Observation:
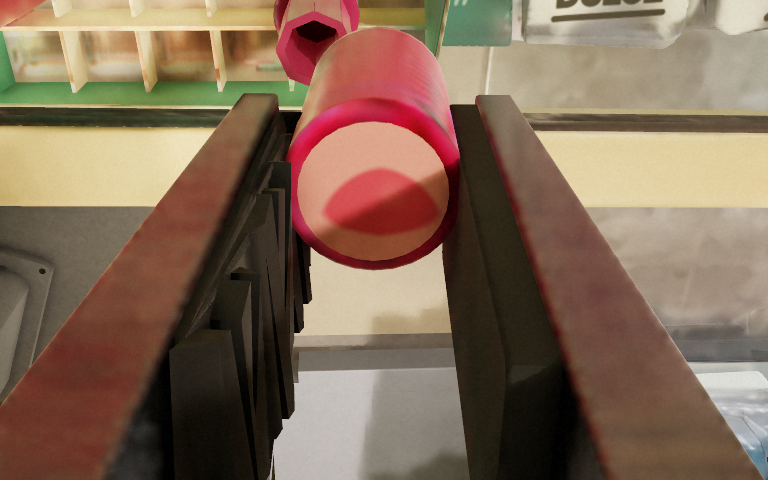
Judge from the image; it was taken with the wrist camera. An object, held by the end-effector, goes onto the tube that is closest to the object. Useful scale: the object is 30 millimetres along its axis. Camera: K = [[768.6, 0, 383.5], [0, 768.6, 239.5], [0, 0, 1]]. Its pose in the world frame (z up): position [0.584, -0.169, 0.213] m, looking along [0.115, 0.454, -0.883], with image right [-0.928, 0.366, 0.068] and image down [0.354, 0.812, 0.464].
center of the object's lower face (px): (378, 94)
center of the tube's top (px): (315, 50)
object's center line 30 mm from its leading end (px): (373, 193)
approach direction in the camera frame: [-0.07, -0.46, 0.88]
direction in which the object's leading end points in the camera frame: [0.01, -0.47, 0.88]
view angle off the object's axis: 17°

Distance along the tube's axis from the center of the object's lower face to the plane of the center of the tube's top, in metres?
Can't tell exactly when looking along the axis: probably 0.030 to 0.044 m. A look from the side would help.
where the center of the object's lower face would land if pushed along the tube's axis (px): (365, 32)

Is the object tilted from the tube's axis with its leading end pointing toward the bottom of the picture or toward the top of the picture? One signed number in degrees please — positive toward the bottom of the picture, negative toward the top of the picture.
0

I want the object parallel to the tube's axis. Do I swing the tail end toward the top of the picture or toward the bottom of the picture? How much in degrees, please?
0°

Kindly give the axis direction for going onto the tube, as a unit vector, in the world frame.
[0.00, 0.00, -1.00]

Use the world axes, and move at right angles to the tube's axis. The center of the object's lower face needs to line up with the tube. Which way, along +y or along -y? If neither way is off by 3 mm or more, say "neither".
neither

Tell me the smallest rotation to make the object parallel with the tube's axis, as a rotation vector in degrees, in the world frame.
[-1, -4, 0]

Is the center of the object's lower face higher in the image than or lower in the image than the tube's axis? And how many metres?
higher, 0.003 m

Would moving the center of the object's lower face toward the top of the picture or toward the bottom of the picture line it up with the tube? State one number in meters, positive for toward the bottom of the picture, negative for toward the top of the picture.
0.003

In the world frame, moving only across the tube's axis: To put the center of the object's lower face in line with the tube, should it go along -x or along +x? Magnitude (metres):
+x, 0.009 m

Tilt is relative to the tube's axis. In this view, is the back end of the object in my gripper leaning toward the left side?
Yes

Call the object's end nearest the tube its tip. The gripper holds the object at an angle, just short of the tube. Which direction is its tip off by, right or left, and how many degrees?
Right, 4 degrees
